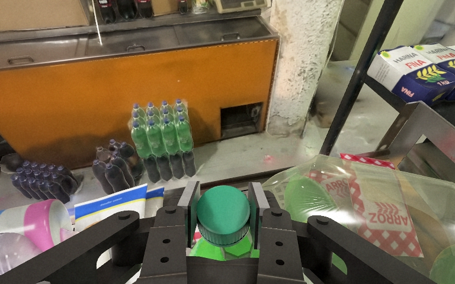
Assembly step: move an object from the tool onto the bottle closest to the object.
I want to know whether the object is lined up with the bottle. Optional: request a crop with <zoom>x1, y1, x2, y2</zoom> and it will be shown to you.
<zoom>160, 154, 290, 284</zoom>
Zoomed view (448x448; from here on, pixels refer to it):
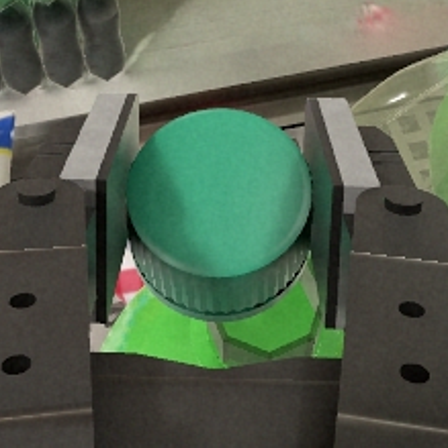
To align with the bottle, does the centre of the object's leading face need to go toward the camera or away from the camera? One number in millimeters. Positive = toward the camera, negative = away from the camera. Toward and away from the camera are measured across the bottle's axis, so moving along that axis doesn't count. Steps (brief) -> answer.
Bottom at [220, 230], bottle at [266, 294]
Gap along the axis ≈ 37.2 mm
Pushed straight on, it lands at [222, 316]
Its miss has a component of 23.9 px toward the camera
Scale that way ≈ 4.81 px/mm
Offset = 23.9 / 4.81 = 5.0 mm
Answer: -5.0
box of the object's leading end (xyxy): [130, 151, 310, 322]
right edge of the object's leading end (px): [311, 233]
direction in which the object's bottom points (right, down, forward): [0.01, 0.68, 0.73]
